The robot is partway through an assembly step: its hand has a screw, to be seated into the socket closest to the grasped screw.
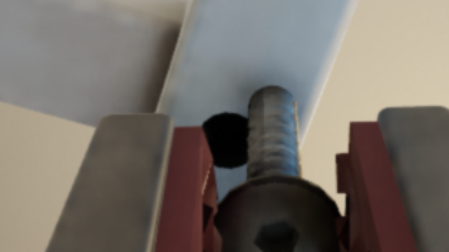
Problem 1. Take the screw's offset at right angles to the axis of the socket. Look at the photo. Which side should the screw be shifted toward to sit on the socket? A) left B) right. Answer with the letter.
A

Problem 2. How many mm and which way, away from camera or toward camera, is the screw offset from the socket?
4.7 mm toward the camera.
